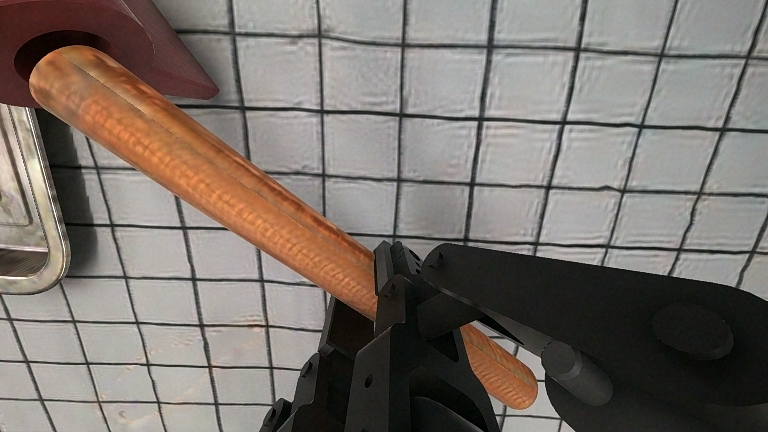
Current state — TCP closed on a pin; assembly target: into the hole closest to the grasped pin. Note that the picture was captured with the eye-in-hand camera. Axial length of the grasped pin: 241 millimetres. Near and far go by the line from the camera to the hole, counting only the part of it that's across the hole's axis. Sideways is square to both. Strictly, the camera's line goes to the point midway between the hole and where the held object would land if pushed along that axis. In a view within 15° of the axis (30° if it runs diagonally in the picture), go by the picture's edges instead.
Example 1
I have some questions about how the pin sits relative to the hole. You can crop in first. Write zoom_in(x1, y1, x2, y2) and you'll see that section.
zoom_in(0, 0, 390, 390)
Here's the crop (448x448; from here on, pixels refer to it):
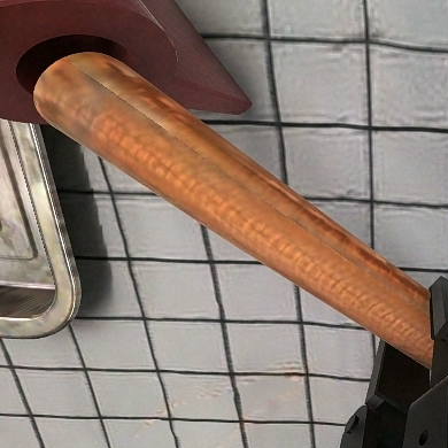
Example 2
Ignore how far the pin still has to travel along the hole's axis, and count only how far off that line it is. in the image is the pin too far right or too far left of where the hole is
too far left
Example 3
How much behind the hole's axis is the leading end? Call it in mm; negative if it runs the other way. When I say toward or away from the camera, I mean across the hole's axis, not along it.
-3
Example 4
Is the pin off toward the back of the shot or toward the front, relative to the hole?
Toward the front
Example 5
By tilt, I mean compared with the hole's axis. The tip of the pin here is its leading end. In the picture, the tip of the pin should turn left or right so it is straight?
right
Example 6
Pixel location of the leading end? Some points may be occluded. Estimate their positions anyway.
(82, 89)
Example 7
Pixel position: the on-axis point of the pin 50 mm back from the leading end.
(252, 206)
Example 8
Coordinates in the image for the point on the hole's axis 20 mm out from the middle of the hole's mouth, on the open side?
(136, 135)
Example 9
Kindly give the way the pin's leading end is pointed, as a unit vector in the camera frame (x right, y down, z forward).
[-0.74, -0.60, -0.31]
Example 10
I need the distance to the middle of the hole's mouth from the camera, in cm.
14.1 cm
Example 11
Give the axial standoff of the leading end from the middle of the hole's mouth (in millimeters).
6 mm
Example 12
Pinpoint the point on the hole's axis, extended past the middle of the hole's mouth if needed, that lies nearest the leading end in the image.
(99, 92)
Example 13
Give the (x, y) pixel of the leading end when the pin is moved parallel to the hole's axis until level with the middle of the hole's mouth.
(63, 68)
